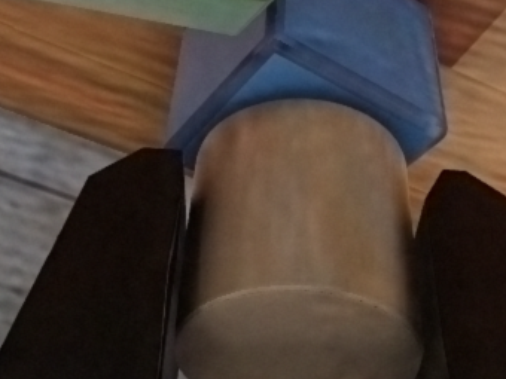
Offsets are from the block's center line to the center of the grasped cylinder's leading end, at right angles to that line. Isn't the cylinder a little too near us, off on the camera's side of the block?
No
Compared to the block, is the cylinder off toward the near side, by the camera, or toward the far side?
Toward the far side, 2.4 mm.
